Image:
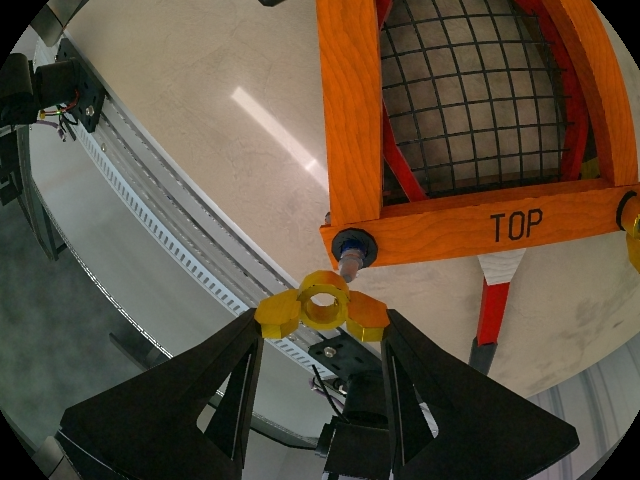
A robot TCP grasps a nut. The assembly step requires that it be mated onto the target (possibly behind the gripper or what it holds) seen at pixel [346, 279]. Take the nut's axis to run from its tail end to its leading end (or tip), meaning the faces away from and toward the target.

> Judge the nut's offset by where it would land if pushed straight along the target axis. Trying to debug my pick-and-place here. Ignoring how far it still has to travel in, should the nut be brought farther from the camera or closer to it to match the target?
Closer
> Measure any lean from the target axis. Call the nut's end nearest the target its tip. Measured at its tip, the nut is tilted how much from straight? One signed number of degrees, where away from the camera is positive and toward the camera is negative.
+18°
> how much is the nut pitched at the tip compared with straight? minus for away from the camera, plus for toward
-18°
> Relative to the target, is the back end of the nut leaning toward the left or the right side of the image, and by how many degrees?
Toward the right side, 9 degrees
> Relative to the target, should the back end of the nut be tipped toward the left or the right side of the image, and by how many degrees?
Toward the left side, 9 degrees
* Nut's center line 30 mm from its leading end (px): [322, 333]
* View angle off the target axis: 42°
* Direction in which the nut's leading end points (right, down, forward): [0.04, -0.28, 0.96]
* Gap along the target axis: 10.5 mm
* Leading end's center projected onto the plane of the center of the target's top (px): [329, 277]
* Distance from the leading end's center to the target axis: 8.3 mm
